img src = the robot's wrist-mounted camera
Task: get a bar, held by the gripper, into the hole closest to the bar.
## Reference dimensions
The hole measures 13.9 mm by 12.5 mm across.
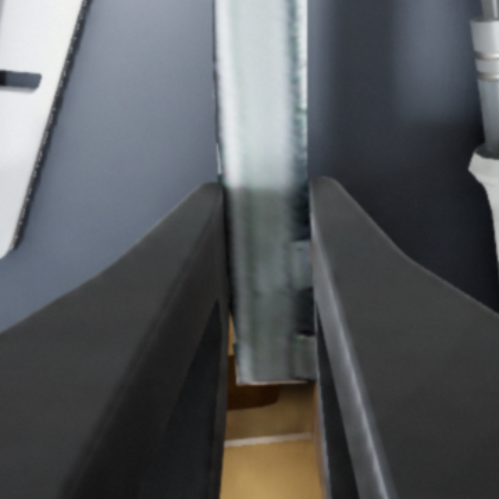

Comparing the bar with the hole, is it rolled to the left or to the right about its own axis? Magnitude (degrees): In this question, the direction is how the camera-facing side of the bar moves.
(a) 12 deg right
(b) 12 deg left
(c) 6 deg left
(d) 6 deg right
d
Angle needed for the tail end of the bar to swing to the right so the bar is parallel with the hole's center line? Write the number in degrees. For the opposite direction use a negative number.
-6
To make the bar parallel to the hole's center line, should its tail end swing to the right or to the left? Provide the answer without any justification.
left
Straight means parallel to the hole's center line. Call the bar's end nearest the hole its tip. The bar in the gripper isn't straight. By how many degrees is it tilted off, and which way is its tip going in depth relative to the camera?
5°, tip away from the camera
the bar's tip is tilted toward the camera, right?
no
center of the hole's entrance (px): [234, 380]
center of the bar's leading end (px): [276, 360]
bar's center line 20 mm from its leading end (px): [270, 214]
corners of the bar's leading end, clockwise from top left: [237, 337], [314, 333], [318, 386], [234, 390]
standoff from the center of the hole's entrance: 1.8 mm
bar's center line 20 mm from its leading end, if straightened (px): [253, 211]
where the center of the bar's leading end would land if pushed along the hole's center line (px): [278, 374]
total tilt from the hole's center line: 8 deg
